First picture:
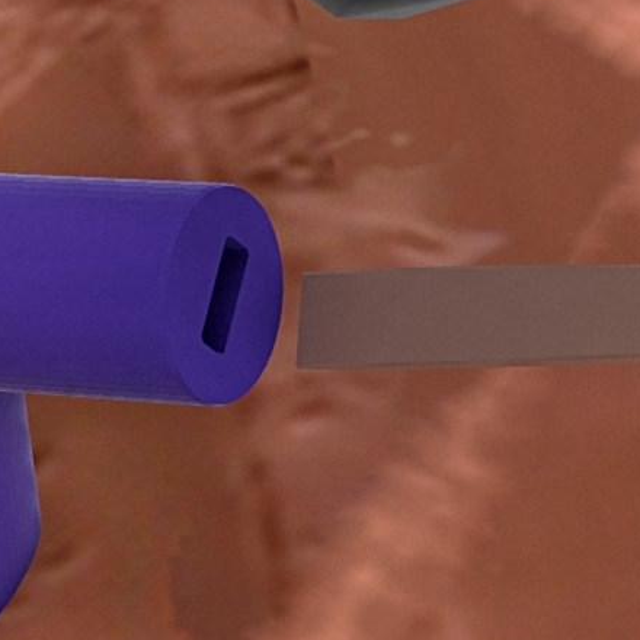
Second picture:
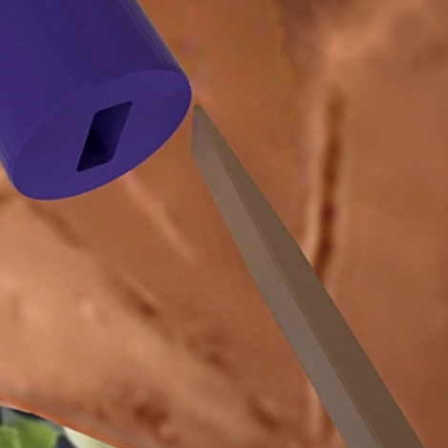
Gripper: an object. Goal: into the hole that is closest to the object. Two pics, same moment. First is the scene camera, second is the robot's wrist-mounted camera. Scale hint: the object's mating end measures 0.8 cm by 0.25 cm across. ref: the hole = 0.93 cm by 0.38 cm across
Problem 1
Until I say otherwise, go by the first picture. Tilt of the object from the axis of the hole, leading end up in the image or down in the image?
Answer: down

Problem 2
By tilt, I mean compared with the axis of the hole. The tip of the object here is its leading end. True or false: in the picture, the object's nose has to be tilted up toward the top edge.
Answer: True

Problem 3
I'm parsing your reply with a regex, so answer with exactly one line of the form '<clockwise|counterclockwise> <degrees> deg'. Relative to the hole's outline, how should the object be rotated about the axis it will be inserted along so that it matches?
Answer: clockwise 13 deg

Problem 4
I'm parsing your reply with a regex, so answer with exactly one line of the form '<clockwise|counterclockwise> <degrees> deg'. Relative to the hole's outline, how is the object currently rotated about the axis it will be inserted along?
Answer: counterclockwise 13 deg

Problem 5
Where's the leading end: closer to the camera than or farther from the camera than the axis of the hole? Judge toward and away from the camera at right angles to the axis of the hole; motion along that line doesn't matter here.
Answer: farther

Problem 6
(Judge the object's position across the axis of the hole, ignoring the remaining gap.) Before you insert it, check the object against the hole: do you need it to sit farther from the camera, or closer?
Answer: Closer

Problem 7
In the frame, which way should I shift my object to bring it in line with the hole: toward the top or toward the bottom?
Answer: top

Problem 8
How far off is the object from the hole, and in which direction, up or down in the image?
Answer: 1.7 mm down

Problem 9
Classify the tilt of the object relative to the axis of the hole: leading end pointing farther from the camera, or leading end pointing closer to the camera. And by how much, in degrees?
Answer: farther, 3 degrees

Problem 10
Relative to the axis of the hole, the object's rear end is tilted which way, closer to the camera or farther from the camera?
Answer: closer
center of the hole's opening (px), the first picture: (225, 295)
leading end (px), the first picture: (301, 320)
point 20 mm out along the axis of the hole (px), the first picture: (441, 307)
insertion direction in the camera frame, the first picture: [-0.79, -0.04, 0.61]
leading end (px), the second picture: (195, 129)
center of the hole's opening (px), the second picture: (103, 137)
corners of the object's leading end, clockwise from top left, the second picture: (192, 105), (201, 101), (198, 152), (189, 155)
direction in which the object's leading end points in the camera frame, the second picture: [-0.39, -0.67, 0.63]
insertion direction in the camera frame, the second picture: [-0.45, -0.69, 0.57]
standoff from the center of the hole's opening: 2.6 mm
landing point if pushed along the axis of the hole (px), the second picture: (180, 106)
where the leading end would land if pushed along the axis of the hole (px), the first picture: (273, 318)

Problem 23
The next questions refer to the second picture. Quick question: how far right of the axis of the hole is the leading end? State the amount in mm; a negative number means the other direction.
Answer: +7.2
